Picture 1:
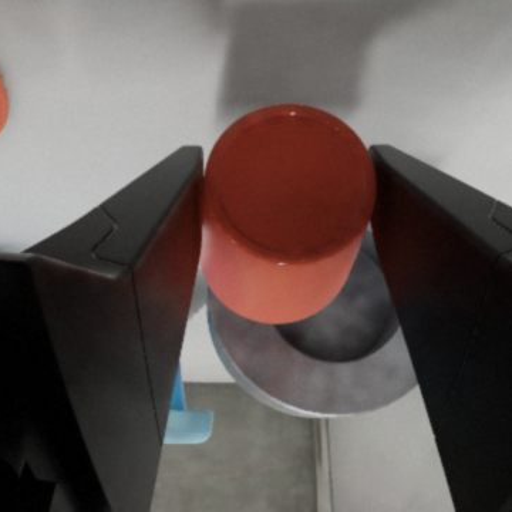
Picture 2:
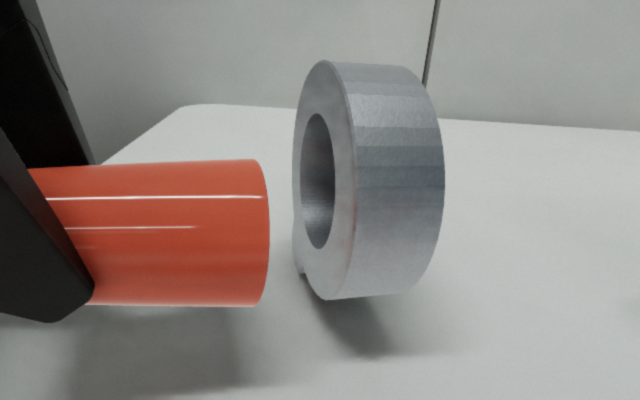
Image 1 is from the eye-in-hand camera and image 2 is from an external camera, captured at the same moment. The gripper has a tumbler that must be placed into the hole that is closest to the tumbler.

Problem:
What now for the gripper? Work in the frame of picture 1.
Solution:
Swing the tumbler's rear end 5° right and 5° toward the top of the picture, pivoting on its leading end. Move the tumbler 22.0 mm right and 5.9 mm toward the bottom of the picture. Then push it straight in.
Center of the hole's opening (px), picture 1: (337,289)
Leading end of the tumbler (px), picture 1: (276,247)
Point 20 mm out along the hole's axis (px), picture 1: (354,272)
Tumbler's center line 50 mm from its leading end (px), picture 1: (290,185)
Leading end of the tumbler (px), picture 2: (251,231)
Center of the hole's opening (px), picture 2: (314,181)
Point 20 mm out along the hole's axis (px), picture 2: (255,182)
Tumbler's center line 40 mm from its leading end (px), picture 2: (89,234)
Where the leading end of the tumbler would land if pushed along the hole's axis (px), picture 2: (331,227)
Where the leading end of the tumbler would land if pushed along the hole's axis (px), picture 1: (265,271)
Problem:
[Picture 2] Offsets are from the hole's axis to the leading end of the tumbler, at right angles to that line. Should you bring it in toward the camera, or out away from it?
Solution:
Out away from it
